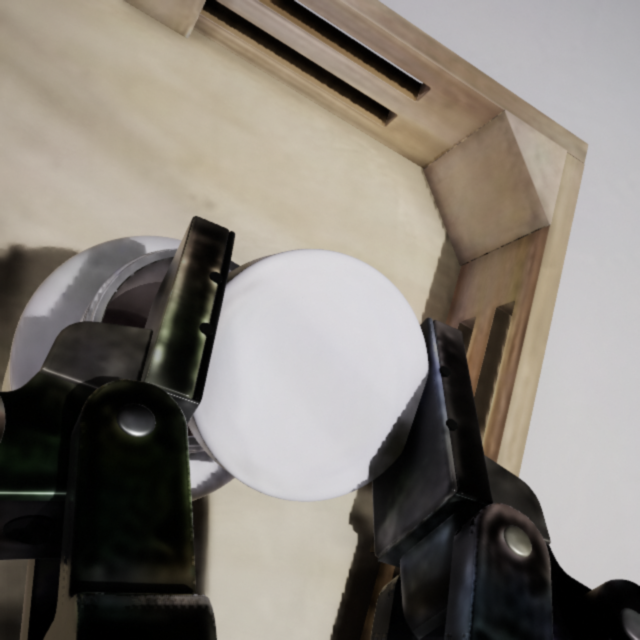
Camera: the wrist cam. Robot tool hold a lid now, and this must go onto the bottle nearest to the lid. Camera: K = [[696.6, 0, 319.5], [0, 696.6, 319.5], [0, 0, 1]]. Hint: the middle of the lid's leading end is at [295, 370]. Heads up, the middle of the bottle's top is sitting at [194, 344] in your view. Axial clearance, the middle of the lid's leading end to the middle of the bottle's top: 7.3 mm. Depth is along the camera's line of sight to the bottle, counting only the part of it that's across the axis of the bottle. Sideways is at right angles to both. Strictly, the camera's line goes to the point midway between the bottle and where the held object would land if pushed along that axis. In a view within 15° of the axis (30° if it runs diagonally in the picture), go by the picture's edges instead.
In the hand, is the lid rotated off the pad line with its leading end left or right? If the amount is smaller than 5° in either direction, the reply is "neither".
neither

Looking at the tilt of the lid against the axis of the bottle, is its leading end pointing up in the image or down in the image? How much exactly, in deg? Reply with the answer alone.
up, 7°

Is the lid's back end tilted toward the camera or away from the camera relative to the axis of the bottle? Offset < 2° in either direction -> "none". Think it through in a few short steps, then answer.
Leading end at [295, 370]
10 mm back along its center line: [313, 374]
If it were straight, that would be at [320, 361]
The difference has a component of 11.3 px toward the camera
At about 5.69 px/mm, that's 11.3 / 5.69 = 2.0 mm
Its back end leans asin(2.0 / 10) = 12° that way, so its leading end points away from the camera
Answer: toward

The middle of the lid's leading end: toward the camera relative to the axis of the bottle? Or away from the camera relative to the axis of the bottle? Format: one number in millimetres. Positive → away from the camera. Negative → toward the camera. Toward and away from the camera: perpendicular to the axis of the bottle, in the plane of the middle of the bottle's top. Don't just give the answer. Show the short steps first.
Leading end at [295, 370], bottle at [194, 344]
Gap along the axis ≈ 7.3 mm
Pushed straight on, it lands at [279, 376]
Its miss has a component of 62.0 px away from the camera
Scale that way ≈ 5.35 px/mm
Offset = 62.0 / 5.35 = 11.6 mm
Answer: 11.6
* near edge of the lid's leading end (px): [186, 422]
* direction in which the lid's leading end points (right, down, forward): [-0.31, 0.01, 0.95]
